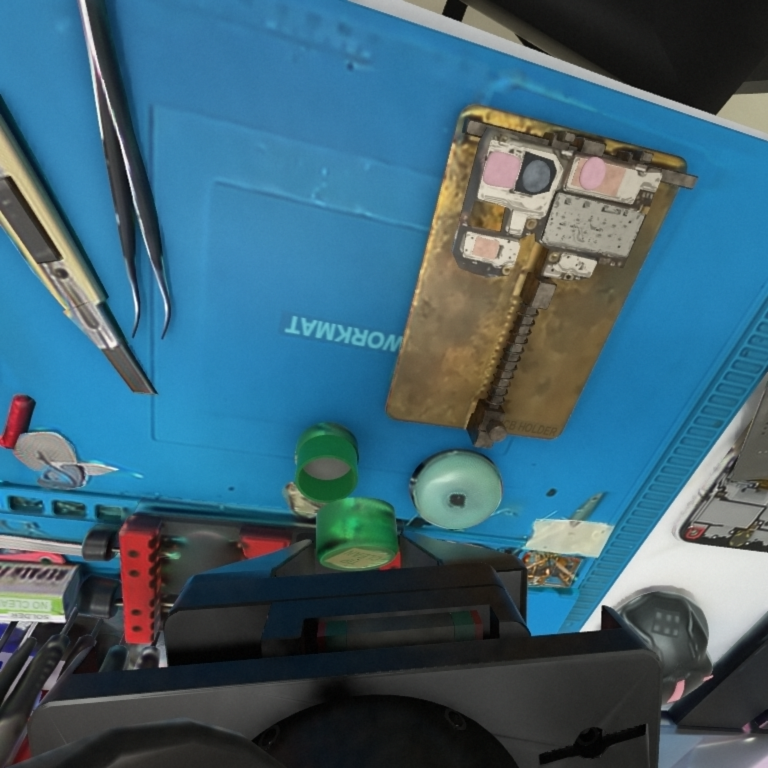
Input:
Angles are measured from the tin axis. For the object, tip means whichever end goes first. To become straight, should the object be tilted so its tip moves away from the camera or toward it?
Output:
It should be tilted so its tip moves away from the camera.

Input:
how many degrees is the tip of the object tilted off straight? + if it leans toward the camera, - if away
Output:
+21°

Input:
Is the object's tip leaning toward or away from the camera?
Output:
It's leaning toward the camera.

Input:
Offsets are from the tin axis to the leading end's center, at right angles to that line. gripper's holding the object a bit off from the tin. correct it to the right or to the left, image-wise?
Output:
to the left

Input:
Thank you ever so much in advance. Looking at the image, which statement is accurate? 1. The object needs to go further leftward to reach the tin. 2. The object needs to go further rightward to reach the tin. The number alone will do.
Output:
1
